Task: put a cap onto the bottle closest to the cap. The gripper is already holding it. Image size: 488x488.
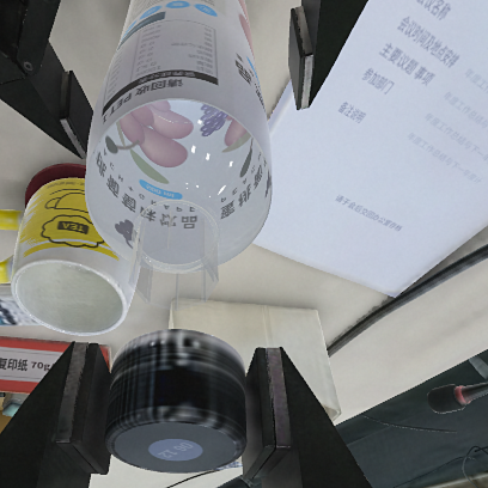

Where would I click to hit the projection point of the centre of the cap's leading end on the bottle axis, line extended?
(168, 377)
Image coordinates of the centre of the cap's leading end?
(178, 371)
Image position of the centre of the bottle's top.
(173, 282)
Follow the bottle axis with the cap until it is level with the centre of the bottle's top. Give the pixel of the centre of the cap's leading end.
(182, 275)
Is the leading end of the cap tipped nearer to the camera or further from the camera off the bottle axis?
Further
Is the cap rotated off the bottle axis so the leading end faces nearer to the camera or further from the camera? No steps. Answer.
Further
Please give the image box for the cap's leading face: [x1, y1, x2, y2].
[113, 327, 244, 404]
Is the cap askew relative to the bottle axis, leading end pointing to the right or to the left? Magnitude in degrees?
0.3 deg right
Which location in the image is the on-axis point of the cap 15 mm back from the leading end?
(176, 427)
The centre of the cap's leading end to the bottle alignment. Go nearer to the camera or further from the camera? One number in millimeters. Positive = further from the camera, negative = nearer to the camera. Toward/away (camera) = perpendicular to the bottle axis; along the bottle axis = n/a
3.1
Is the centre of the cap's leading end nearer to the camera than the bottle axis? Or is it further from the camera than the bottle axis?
Nearer
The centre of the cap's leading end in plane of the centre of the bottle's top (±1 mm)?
No
